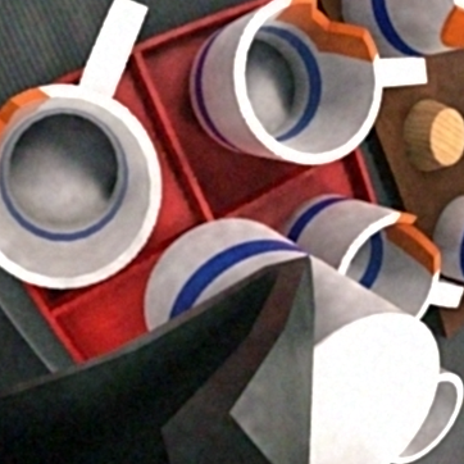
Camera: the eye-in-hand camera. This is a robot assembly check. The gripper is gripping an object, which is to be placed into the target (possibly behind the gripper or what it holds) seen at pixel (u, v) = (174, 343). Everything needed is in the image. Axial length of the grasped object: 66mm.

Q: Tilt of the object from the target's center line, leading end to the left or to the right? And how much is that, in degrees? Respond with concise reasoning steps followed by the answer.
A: Leading end at x=227, y=300
50 mm back along its center line: x=313, y=380
If it were straight, that would be at x=311, y=382
The difference has a component of 2.8 px to the right
At about 4.17 px/mm, that's 2.8 / 4.17 = 0.7 mm
Its rear end leans asin(0.7 / 50) = 1° that way, so its leading end points to the left
=> left, 1°
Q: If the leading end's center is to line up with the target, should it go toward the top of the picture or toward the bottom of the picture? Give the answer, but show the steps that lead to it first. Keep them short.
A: Leading end at x=227, y=300, target at x=174, y=343
Gap along the axis ≈ 50.1 mm
Pushed straight in, it lands at x=184, y=254
Its miss has a component of 87.0 px toward the top of the picture
Scale that way ≈ 2.15 px/mm
Offset = 87.0 / 2.15 = 40.5 mm
=> down
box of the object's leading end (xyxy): [145, 218, 300, 372]
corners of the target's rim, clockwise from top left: x=53, y=317, x=212, y=230, x=276, y=358, x=144, y=437
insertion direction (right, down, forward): [-0.43, -0.12, 0.90]
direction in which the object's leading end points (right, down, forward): [-0.44, -0.11, 0.89]
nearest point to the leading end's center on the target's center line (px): x=212, y=408
